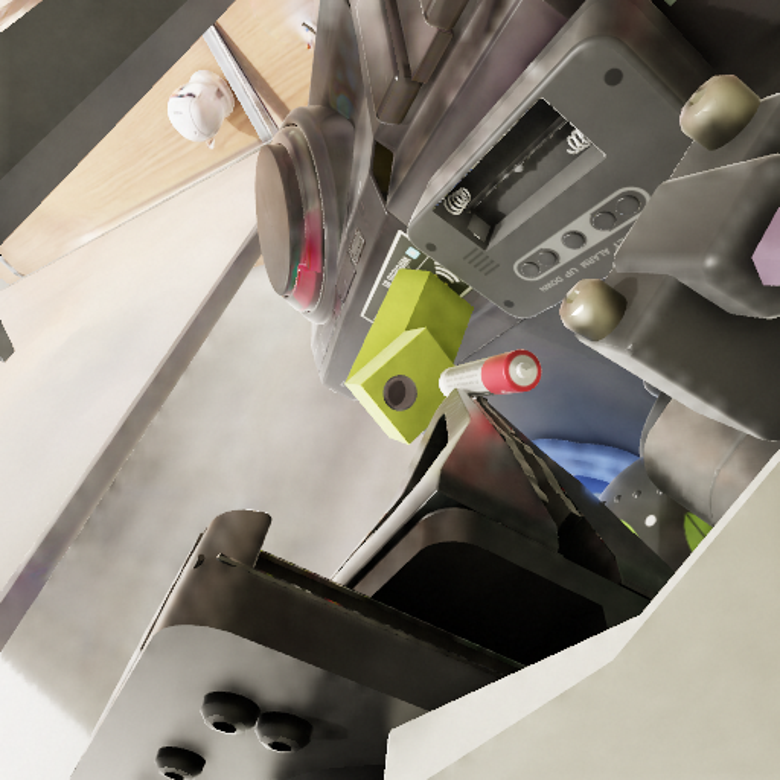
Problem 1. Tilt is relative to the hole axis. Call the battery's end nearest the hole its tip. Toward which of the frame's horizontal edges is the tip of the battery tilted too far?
Toward the bottom edge

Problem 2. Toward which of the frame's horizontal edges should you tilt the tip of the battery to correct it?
Toward the top edge

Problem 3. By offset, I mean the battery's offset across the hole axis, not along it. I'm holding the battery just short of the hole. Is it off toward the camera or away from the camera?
It's off away from the camera.

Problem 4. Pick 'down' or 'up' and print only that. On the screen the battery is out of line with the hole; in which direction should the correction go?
down

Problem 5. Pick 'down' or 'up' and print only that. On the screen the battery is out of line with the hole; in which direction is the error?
up

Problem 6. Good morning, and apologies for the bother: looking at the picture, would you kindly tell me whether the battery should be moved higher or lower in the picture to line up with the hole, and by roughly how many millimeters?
Lower, by 4.9 mm

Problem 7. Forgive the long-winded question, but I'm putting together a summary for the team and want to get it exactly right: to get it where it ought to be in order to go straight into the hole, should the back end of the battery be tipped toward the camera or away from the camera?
Away

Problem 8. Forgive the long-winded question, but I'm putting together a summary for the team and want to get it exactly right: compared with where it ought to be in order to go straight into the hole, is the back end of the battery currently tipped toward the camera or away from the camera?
Toward

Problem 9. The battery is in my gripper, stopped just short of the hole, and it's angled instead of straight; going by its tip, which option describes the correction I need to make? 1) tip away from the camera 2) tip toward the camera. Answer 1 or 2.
2
